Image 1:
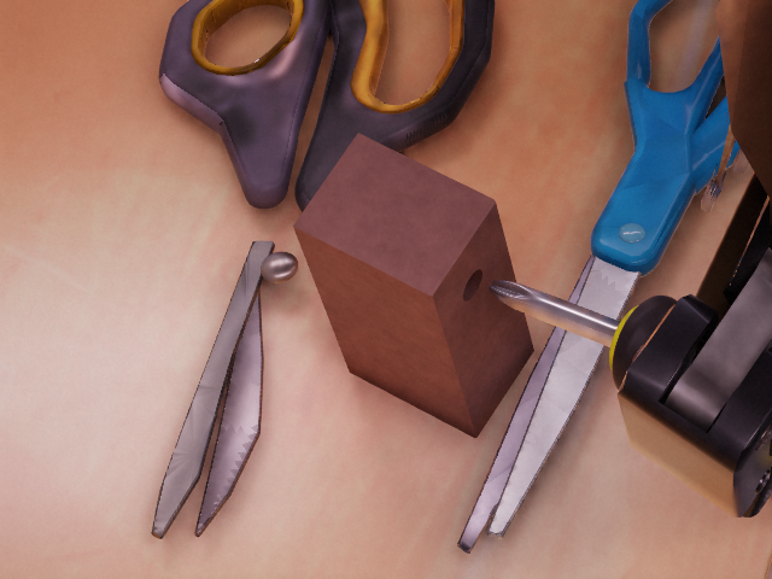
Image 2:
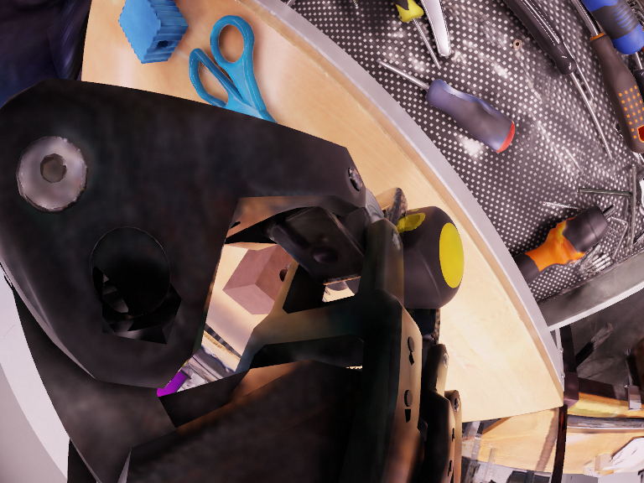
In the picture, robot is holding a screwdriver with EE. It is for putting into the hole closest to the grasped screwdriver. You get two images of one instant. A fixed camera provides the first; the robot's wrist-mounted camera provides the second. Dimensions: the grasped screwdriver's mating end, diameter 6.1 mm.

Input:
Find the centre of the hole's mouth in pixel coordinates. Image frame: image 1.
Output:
(472, 285)
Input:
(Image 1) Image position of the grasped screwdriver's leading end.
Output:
(492, 286)
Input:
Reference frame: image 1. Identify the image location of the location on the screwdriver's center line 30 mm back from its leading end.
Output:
(603, 330)
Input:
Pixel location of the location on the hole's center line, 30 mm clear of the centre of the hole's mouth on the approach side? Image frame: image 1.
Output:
(587, 343)
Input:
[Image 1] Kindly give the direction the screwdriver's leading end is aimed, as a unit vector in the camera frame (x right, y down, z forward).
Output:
[-0.80, -0.33, 0.51]
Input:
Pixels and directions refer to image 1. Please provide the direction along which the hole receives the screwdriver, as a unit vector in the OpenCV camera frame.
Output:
[-0.83, -0.42, 0.36]
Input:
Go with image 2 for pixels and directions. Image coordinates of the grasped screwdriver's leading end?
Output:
(286, 267)
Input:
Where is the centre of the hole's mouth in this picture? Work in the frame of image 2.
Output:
(284, 275)
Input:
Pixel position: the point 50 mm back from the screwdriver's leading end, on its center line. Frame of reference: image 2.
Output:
(351, 263)
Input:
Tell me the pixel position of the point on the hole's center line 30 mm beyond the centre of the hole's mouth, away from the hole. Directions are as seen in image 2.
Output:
(323, 267)
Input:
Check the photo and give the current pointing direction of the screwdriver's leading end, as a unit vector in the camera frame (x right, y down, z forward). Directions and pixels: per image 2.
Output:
[-0.65, 0.10, 0.75]
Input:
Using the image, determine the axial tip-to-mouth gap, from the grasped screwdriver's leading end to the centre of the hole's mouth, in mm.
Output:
2.7 mm
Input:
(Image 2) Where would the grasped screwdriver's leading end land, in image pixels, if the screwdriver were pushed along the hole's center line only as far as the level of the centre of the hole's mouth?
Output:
(283, 267)
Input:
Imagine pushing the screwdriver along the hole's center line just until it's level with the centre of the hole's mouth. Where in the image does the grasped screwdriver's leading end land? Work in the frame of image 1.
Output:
(482, 281)
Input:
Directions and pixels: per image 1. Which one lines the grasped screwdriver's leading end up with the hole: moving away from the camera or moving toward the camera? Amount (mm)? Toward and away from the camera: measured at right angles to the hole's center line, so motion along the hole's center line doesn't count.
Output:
Toward, 4.3 mm
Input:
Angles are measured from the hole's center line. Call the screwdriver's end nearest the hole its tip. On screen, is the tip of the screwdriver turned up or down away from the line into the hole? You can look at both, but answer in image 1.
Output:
down
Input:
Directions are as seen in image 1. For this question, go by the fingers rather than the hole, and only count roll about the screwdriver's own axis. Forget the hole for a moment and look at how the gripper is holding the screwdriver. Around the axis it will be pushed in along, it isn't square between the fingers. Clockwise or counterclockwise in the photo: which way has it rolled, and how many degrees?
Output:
counterclockwise, 12 degrees
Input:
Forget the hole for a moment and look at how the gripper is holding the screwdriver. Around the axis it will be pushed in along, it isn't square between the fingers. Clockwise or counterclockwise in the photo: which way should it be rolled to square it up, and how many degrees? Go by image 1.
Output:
clockwise, 12 degrees
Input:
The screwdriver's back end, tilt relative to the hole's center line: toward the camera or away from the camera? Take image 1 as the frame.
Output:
Toward
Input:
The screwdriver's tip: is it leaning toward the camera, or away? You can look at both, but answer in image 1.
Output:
away
